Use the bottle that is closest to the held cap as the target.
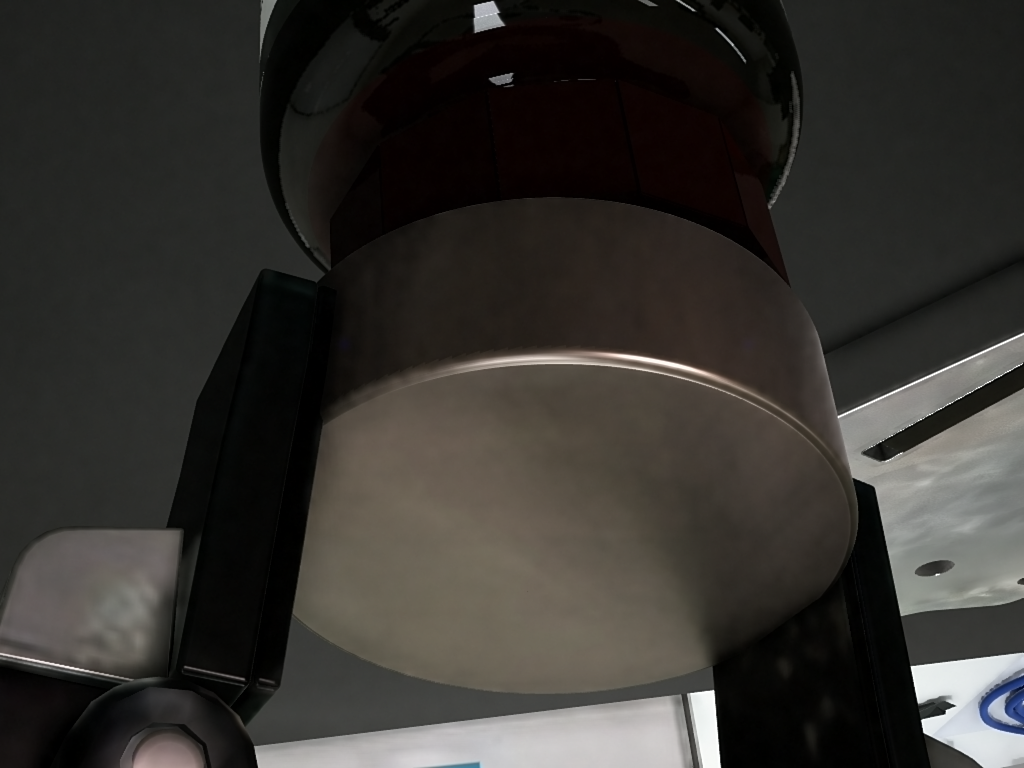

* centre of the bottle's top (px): (563, 346)
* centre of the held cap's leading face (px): (546, 404)
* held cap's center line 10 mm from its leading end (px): (548, 486)
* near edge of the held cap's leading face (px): (518, 197)
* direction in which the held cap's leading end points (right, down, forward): [0.00, -0.76, 0.65]
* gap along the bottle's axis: 8.7 mm
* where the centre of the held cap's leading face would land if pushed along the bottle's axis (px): (537, 334)
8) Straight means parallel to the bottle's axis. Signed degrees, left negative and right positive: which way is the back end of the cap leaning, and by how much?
-5°
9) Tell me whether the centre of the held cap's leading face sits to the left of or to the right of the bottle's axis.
left
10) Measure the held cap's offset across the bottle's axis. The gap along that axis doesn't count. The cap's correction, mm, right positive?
2.5 mm
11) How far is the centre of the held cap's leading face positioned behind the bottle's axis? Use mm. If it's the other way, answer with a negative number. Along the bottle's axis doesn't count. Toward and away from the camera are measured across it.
-2.9
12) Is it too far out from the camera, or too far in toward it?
Too far in toward the camera, 2.9 mm.
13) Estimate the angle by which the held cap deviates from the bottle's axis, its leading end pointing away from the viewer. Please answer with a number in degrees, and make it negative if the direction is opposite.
8
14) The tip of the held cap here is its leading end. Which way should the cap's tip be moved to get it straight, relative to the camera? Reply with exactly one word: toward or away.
toward
